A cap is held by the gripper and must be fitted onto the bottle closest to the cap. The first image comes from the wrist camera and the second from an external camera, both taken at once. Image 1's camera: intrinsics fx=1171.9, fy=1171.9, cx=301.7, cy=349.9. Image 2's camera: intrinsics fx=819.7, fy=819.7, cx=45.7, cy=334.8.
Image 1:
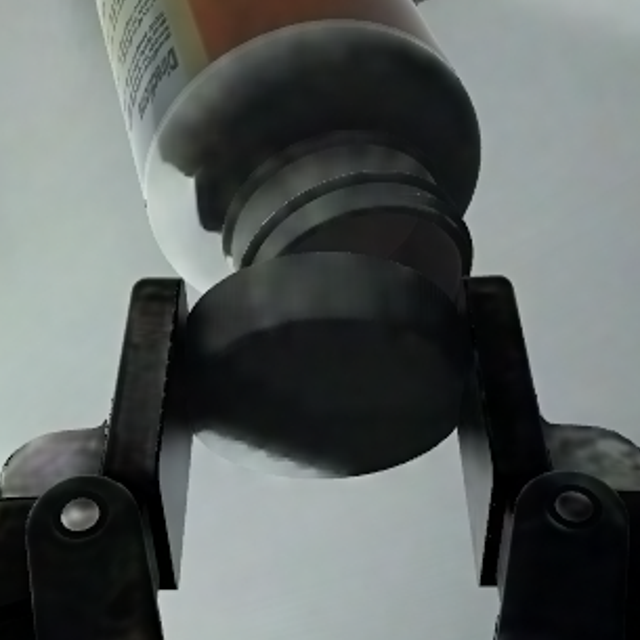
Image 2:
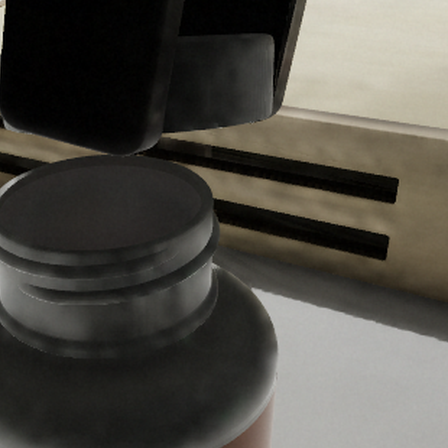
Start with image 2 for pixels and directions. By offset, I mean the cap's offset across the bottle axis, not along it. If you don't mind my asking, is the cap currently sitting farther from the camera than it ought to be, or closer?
farther
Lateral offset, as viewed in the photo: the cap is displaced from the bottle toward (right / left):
Right
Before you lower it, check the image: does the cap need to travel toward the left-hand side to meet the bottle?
Yes
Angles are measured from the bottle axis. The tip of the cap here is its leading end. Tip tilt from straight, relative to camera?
14° toward the camera.
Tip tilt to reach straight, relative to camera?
14° away from the camera.
